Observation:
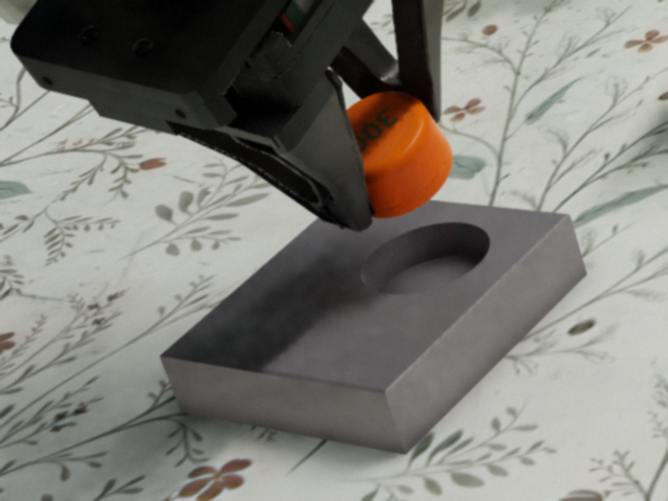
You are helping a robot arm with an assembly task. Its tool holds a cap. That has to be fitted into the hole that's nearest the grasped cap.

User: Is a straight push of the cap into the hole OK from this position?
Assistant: Not yet. Tilt the cap's top 11.6° right and 18.2° to the far side, pivoting on its lower end. Then guide it straight in.
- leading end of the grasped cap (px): [400, 173]
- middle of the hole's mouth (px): [425, 257]
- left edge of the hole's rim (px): [361, 278]
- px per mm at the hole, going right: 3.7
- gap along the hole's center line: 27.4 mm
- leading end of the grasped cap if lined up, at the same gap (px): [397, 170]
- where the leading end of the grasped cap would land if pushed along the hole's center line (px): [428, 260]
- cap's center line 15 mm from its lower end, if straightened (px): [384, 123]
